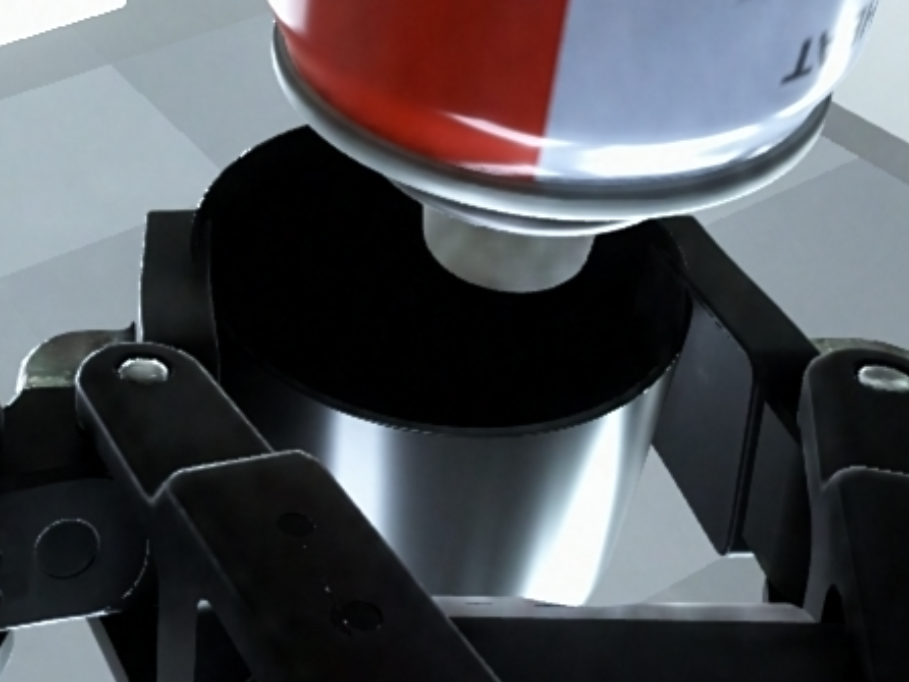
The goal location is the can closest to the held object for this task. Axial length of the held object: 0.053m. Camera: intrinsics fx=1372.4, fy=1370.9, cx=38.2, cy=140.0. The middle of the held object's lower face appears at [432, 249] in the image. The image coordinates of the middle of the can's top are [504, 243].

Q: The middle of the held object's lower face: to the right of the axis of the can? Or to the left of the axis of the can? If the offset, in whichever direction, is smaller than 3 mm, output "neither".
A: Left
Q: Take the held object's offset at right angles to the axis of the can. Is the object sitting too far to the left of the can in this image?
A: Yes
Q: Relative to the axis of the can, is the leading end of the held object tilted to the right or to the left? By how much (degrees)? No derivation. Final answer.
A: 1° right
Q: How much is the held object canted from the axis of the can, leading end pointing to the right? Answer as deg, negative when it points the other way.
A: +1
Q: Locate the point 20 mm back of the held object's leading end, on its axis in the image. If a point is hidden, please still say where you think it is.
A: [412, 378]
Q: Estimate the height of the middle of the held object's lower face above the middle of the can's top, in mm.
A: 2.3
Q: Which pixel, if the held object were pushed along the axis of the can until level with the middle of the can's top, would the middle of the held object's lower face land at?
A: [434, 233]
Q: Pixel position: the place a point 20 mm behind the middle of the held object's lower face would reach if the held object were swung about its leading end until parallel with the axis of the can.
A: [415, 379]
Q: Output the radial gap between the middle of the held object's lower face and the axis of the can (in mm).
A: 7.2
